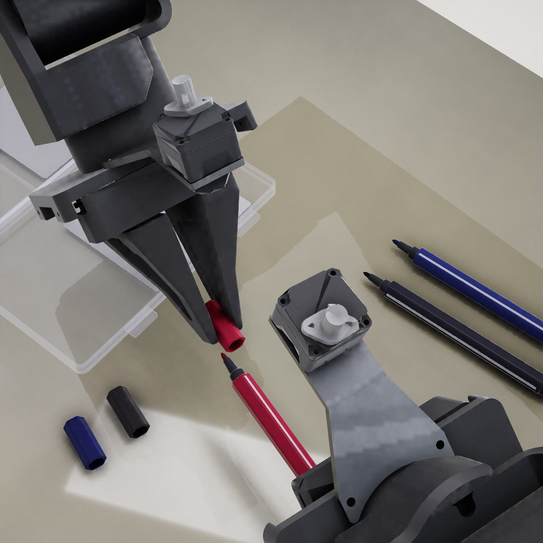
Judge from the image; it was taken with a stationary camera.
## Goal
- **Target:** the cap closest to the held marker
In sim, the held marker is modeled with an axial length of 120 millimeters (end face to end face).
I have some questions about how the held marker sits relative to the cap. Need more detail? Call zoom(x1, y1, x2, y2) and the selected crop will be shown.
zoom(180, 320, 280, 420)
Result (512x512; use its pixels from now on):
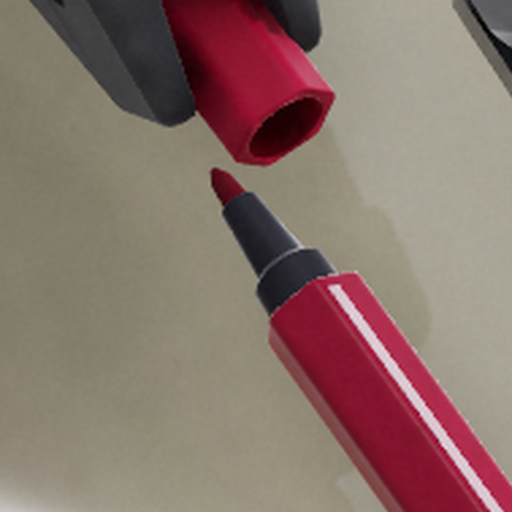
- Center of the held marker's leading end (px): [212, 168]
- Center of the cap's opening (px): [286, 128]
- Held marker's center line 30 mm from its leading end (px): [384, 408]
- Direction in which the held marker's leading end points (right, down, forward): [-0.55, -0.70, 0.46]
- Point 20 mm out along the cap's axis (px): [402, 281]
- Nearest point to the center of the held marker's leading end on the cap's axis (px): [294, 139]
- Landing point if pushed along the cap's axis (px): [204, 157]

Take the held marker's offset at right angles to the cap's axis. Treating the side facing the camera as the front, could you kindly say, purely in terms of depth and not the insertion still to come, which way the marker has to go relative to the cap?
Toward the back

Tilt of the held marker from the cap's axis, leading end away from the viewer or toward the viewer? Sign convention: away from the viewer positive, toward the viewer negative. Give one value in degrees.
-1

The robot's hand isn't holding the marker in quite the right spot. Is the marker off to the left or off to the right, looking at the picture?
It's off to the left.
